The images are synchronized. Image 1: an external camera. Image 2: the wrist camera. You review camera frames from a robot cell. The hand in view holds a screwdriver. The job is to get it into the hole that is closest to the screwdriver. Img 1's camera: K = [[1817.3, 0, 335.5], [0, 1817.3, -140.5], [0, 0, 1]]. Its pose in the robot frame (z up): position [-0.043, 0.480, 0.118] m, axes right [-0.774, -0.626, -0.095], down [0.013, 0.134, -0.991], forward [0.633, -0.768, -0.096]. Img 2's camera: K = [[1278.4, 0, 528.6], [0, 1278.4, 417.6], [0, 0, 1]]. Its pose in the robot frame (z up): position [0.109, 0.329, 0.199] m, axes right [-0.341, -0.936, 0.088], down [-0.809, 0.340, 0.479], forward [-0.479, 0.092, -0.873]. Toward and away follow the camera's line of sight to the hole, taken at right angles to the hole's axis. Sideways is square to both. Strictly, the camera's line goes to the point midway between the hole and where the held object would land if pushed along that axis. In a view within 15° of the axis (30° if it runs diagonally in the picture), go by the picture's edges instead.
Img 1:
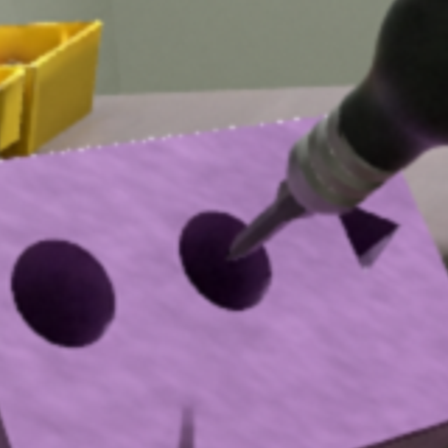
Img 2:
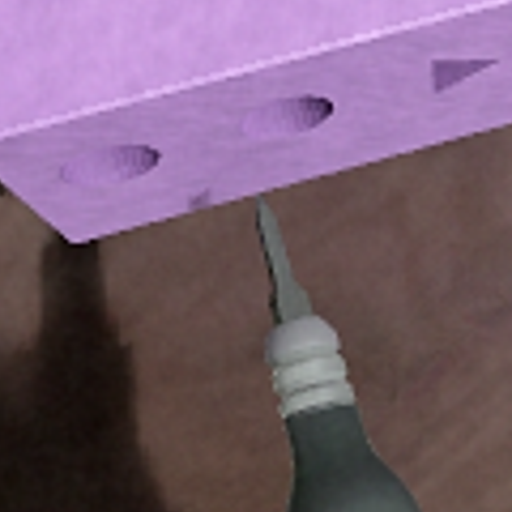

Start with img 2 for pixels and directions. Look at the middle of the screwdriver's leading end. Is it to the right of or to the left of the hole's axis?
left
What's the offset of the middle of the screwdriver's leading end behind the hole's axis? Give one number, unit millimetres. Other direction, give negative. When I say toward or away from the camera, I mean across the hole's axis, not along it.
+2.4
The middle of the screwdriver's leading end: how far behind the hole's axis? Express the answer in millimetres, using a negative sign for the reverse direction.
+2.4
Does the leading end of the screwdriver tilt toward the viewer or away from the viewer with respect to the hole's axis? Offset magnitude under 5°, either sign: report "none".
none
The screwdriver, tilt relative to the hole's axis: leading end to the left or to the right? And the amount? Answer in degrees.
0°
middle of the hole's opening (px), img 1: [225, 260]
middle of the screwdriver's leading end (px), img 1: [227, 258]
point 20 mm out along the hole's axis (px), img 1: [338, 164]
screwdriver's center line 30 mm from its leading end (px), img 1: [411, 100]
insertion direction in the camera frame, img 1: [-0.55, 0.57, 0.60]
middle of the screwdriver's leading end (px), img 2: [258, 194]
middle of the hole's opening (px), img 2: [285, 118]
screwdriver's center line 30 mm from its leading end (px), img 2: [334, 461]
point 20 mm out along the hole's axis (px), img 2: [337, 294]
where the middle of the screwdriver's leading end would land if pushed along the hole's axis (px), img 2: [241, 138]
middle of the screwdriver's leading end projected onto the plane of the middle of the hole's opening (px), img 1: [192, 288]
